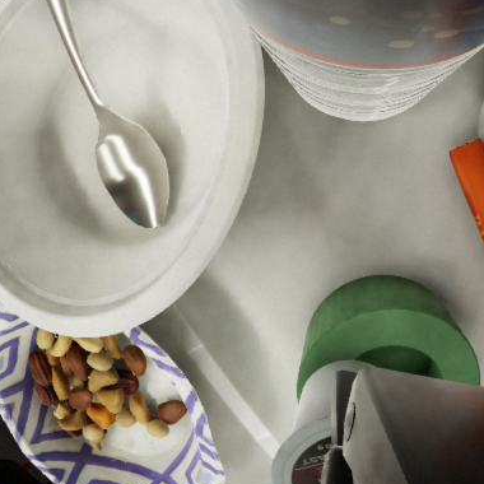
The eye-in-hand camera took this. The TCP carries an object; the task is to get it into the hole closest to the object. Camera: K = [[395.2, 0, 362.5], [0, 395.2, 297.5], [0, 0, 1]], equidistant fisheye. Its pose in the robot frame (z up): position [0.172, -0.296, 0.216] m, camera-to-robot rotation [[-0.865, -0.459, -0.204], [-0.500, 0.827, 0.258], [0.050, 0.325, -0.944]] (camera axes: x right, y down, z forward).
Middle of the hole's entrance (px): (390, 395)
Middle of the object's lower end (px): (347, 399)
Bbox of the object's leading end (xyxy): [301, 358, 394, 435]
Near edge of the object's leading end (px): (341, 358)
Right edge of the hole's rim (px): (445, 387)
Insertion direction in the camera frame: [-0.05, -0.33, 0.94]
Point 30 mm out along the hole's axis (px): (400, 444)
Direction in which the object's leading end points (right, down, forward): [-0.09, -0.33, 0.94]
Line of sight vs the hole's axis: 34°
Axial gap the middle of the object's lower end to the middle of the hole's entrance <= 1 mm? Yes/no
Yes
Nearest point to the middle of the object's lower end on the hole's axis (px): (390, 396)
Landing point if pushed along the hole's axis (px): (347, 398)
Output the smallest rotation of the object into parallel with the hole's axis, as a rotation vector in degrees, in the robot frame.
[-1, 2, 0]
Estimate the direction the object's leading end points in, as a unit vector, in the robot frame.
[0.04, 0.01, -1.00]
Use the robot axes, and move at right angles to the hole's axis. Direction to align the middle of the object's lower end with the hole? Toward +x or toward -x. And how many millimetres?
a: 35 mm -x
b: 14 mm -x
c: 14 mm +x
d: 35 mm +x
b
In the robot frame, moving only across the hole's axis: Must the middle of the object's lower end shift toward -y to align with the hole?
Yes
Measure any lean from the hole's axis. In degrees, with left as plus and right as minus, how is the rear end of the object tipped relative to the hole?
-2°
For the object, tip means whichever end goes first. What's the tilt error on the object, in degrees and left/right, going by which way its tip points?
2° left
